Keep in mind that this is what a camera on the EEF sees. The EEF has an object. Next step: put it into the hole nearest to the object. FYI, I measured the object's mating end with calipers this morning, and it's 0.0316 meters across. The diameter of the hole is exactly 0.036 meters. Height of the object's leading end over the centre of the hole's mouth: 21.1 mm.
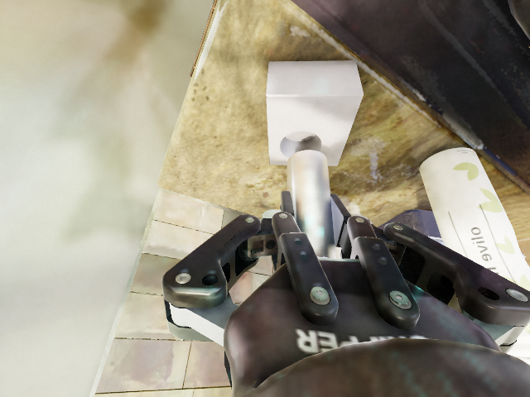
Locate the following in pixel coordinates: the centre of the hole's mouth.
(300, 146)
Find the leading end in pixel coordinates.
(306, 161)
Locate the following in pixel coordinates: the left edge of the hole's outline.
(279, 147)
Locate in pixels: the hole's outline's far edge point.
(301, 159)
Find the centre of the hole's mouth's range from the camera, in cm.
20.5 cm
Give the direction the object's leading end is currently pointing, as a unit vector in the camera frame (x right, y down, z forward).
[0.05, -0.90, 0.44]
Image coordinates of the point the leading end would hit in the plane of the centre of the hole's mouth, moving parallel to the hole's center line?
(306, 142)
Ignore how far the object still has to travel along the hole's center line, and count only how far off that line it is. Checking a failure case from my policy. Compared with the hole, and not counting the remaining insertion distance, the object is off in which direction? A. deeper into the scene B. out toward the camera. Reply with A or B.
B
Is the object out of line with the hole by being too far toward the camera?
Yes
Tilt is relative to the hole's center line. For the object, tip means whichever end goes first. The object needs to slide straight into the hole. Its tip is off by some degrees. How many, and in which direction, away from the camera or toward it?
3.7 degrees, toward the camera.
